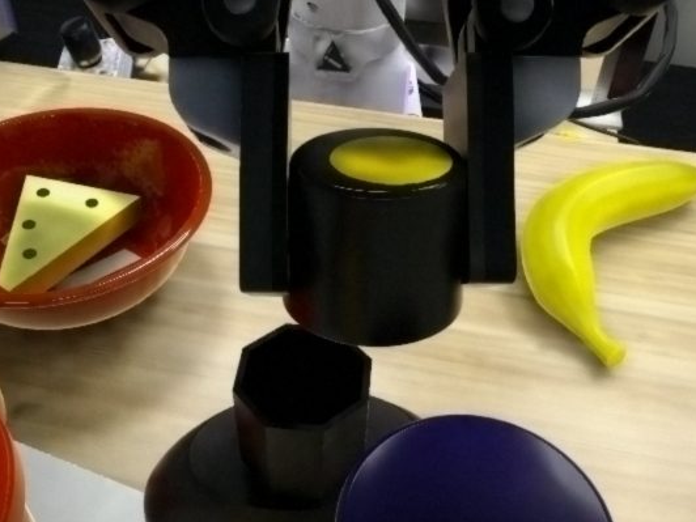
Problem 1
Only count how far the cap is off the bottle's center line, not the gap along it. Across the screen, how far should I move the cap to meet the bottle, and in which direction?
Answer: 12.0 mm to the left
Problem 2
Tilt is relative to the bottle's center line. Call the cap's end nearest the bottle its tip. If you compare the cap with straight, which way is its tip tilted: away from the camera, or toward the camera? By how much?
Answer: Toward the camera, 13 degrees
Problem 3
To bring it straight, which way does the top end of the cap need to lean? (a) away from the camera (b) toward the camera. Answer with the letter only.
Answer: b
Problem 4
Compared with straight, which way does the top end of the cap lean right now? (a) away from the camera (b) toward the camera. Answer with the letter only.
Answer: a
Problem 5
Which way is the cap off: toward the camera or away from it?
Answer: Away from the camera, 7.3 mm.
